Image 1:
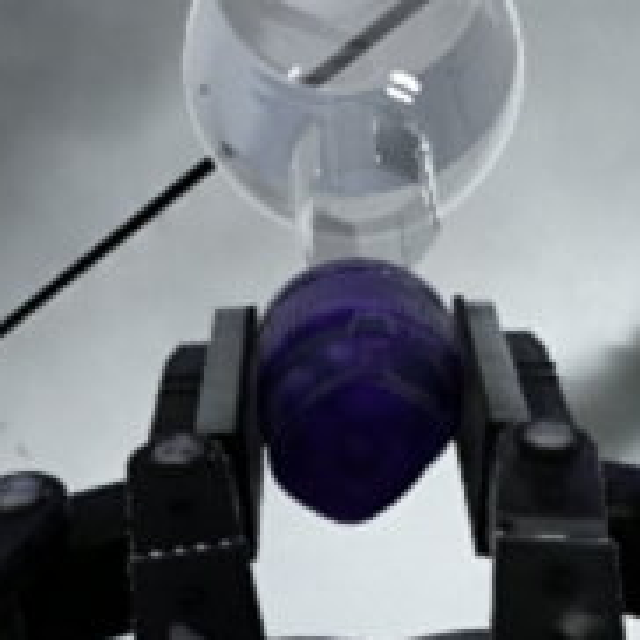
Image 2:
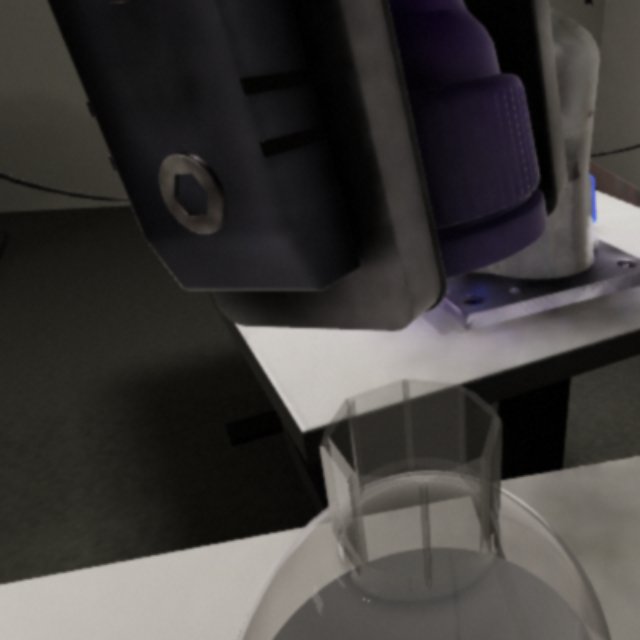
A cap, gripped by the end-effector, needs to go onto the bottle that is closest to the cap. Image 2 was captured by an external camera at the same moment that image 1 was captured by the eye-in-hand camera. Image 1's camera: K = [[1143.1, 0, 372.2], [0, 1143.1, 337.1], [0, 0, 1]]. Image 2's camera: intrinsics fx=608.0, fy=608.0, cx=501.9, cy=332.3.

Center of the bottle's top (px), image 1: [364, 225]
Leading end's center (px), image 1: [356, 350]
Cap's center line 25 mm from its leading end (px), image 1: [361, 439]
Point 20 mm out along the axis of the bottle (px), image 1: [370, 295]
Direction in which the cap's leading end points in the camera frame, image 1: [-0.04, -0.48, 0.88]
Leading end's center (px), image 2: [412, 245]
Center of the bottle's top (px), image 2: [412, 427]
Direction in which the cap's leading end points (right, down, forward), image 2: [0.16, 0.90, 0.41]
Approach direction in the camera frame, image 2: [-0.03, 0.88, 0.48]
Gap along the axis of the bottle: 3.0 cm
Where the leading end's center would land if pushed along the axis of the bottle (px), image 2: [422, 443]
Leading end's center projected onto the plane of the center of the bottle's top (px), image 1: [349, 240]
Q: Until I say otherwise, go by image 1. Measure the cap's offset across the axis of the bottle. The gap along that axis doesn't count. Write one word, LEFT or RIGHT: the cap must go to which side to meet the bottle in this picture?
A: RIGHT
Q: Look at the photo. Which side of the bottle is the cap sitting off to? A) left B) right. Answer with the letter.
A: A
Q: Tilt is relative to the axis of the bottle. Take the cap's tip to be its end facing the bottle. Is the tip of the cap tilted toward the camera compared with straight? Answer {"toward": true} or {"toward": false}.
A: {"toward": false}
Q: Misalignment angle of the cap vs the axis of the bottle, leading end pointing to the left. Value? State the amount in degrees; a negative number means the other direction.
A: 0
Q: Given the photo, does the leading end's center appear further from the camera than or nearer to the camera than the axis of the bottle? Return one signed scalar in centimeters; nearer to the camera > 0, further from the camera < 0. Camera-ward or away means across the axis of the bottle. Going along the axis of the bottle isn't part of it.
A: -0.3
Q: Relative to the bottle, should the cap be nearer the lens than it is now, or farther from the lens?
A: Nearer
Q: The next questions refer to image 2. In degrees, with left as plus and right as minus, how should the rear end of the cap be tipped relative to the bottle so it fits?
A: -10°
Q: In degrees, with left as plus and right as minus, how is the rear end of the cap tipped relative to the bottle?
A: +10°
